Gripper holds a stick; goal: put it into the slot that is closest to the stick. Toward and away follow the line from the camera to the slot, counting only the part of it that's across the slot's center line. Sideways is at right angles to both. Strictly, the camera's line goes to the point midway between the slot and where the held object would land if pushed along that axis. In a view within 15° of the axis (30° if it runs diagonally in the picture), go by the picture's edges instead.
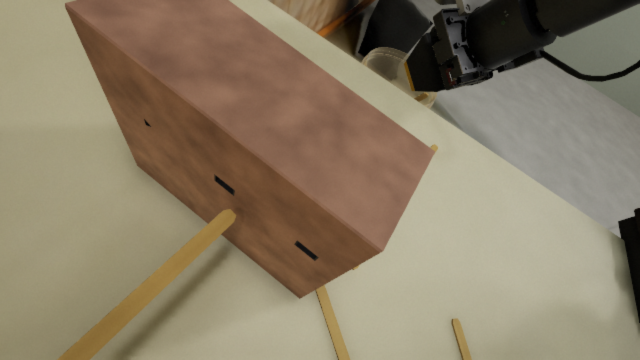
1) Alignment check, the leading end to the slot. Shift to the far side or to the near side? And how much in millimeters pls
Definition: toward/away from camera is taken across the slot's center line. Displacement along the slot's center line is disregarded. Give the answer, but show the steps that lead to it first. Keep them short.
Leading end at (232, 212), slot at (224, 185)
Gap along the axis ≈ 5.1 mm
Pushed straight in, it lands at (242, 202)
Its miss has a component of 0.7 px to the near side
Scale that way ≈ 0.99 px/mm
Offset = 0.7 / 0.99 = 0.7 mm
So: far side, 0.7 mm
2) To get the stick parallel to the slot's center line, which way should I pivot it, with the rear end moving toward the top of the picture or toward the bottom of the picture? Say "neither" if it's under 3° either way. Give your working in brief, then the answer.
Leading end at (232, 212)
50 mm back along its center line: (90, 343)
If it were straight, that would be at (92, 347)
The difference has a component of 3.5 px toward the top of the picture
At about 3.96 px/mm, that's 3.5 / 3.96 = 0.9 mm
Its rear end leans asin(0.9 / 50) = 1° that way, so its leading end points toward the bottom of the picture
So: neither
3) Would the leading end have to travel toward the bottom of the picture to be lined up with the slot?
no
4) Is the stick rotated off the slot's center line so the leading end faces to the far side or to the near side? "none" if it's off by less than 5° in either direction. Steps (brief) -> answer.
If it were straight, the stick would be seen about 72° from end-on
It's seen about 74° from end-on
Its rear end leans 74 - 72 = 2° to the far side, so its leading end points to the near side
So: none
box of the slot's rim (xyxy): [215, 175, 233, 194]
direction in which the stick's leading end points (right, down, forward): [0.56, -0.62, 0.55]
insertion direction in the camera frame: [0.54, -0.62, 0.57]
